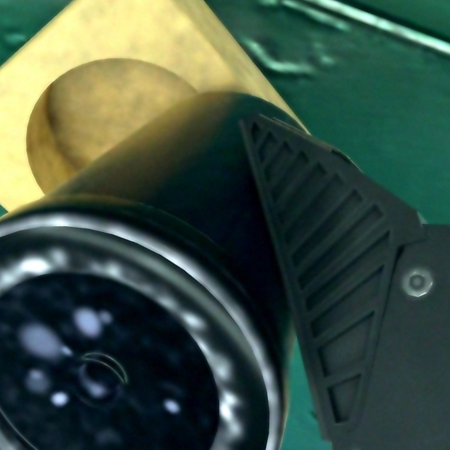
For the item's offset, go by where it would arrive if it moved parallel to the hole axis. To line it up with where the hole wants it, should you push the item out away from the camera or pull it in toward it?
Pull in

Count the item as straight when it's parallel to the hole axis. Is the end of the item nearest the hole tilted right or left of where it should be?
right

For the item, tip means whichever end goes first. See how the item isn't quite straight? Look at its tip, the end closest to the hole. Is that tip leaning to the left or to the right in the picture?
Right

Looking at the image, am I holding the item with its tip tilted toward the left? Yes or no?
No

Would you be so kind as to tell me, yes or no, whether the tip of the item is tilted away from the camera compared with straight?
Yes

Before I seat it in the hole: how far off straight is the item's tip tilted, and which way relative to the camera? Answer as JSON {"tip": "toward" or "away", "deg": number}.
{"tip": "away", "deg": 6}

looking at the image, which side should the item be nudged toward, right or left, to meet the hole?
left

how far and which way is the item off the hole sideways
33 mm right

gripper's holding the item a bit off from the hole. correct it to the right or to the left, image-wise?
to the left
